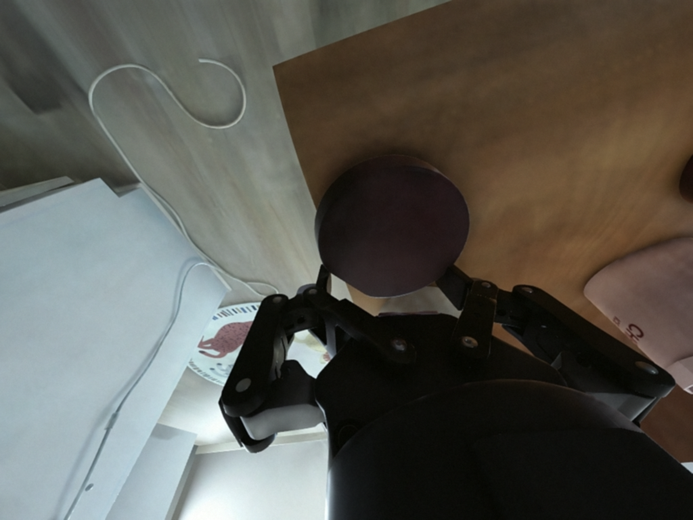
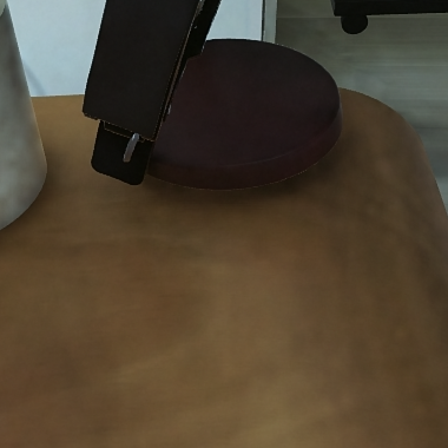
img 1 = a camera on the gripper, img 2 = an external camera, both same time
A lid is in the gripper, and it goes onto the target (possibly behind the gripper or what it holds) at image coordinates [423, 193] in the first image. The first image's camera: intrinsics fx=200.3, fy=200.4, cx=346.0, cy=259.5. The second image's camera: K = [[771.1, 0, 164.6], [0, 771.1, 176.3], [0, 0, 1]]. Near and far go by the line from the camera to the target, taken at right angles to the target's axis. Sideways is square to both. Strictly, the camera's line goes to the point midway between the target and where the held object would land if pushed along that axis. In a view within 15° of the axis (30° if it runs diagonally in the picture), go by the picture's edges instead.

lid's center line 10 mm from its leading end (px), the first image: (386, 242)
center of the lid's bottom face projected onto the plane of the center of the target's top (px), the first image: (381, 227)
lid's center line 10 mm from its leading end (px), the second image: (224, 102)

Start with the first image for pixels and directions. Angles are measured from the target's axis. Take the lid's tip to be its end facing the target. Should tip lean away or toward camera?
away
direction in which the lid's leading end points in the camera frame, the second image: [0.09, 0.75, 0.65]
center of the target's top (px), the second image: (271, 179)

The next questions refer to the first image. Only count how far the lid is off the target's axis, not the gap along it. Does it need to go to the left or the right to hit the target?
right

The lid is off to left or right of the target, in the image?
Left
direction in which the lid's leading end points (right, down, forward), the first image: [-0.05, -0.67, 0.74]
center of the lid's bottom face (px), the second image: (225, 120)

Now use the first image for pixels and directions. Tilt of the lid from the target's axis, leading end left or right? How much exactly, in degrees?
1° right
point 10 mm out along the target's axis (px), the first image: (429, 199)
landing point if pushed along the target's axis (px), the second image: (225, 134)

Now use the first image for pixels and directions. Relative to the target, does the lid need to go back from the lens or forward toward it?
Forward toward the lens, 6.1 mm.

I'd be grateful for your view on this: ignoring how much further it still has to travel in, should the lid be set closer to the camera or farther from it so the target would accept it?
closer
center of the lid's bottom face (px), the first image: (383, 233)
